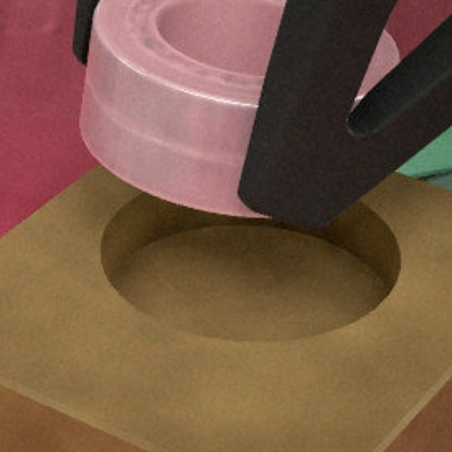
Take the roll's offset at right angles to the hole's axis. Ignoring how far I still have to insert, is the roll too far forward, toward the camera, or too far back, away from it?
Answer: It's too far back.

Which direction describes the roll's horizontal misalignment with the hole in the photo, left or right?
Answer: Left

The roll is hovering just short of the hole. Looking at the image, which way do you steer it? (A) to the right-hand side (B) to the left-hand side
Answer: A

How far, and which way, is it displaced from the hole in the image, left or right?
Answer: 4 mm left

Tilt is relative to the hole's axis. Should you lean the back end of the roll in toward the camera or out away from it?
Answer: toward

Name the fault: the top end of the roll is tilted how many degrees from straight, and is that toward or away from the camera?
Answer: 4 degrees away from the camera

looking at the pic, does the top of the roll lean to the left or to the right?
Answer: right

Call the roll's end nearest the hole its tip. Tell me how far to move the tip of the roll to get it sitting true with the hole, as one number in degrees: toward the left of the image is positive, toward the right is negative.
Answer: -7°

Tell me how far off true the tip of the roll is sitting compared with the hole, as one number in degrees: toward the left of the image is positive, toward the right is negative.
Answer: 7°
